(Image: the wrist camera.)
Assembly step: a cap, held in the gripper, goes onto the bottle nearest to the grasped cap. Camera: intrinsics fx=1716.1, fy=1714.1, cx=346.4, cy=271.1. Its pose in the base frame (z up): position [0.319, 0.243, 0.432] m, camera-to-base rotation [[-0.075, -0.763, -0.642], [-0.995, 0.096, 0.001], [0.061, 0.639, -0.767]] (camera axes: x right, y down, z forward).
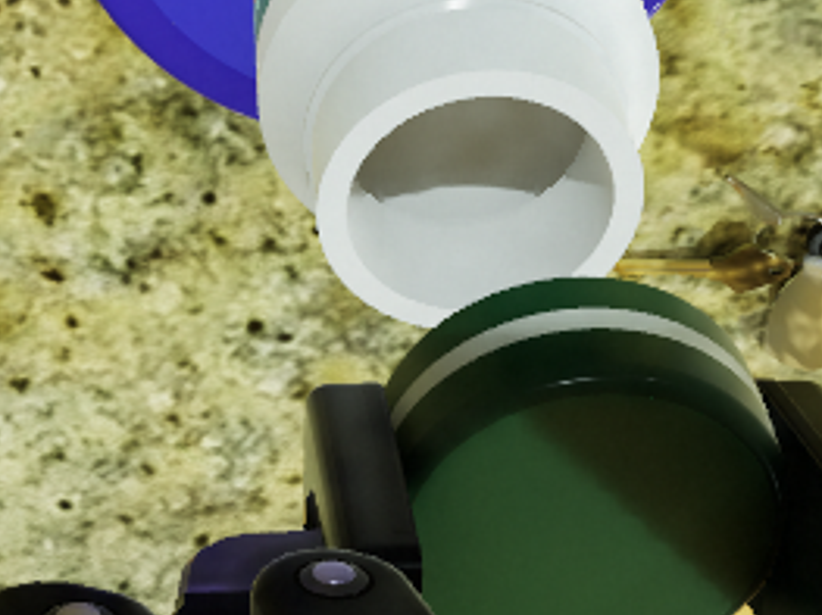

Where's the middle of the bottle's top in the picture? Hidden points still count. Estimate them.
[480, 208]

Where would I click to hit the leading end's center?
[564, 435]

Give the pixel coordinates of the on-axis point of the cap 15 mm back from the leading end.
[588, 539]

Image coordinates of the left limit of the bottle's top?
[319, 242]

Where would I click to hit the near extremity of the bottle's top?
[451, 74]

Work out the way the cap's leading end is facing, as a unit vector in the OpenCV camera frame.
[-0.04, -0.56, 0.83]

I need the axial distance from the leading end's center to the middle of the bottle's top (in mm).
36 mm

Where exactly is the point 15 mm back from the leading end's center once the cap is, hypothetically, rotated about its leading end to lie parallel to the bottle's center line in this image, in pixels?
[589, 551]

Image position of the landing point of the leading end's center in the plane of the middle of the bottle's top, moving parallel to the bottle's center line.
[514, 212]

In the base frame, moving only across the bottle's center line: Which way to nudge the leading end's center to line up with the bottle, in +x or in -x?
+x

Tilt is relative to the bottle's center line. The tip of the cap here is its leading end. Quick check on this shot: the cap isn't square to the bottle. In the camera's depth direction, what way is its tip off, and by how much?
Away from the camera, 6°

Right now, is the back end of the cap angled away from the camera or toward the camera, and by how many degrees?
Toward the camera, 6 degrees

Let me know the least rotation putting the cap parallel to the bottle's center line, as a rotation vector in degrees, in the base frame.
[1, -6, 0]

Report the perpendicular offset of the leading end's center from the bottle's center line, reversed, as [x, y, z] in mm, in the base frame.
[1.1, 3.9, 0.0]

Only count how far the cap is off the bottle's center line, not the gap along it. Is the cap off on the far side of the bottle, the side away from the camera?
Yes

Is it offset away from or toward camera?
Away

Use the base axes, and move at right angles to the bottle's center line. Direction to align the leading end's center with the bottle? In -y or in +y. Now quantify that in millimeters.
+y, 4 mm

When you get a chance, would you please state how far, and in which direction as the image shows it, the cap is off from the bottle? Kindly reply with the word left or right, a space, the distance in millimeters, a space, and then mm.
right 4 mm
